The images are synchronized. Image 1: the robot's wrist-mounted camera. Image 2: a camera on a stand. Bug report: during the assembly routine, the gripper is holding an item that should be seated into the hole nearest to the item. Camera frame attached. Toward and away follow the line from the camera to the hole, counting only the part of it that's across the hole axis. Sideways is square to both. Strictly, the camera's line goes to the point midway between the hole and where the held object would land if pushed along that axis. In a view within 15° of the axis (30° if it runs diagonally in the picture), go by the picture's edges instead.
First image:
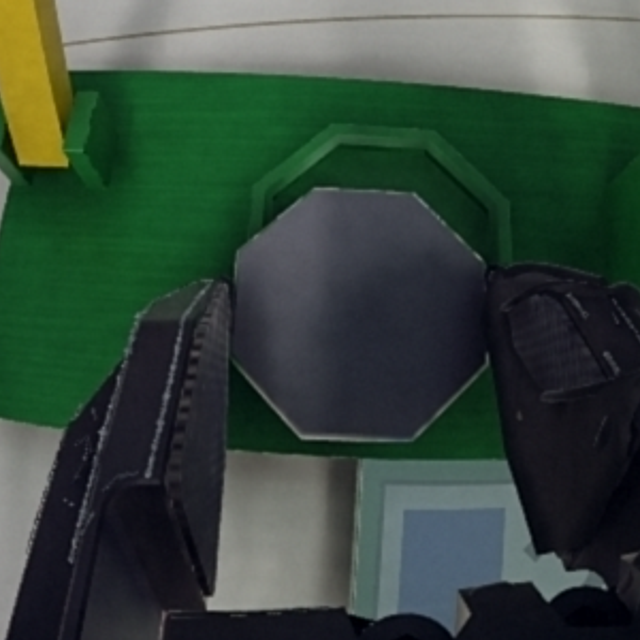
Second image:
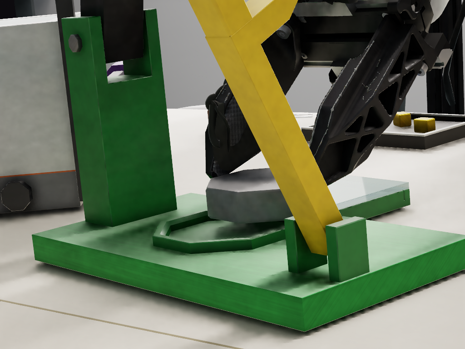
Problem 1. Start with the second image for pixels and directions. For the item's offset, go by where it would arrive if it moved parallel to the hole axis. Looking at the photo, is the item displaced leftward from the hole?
No

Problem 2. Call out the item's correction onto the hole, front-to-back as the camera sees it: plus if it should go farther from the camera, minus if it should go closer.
-7.2 mm

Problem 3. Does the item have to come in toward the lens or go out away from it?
in

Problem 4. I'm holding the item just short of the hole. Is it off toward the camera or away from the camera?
It's off away from the camera.
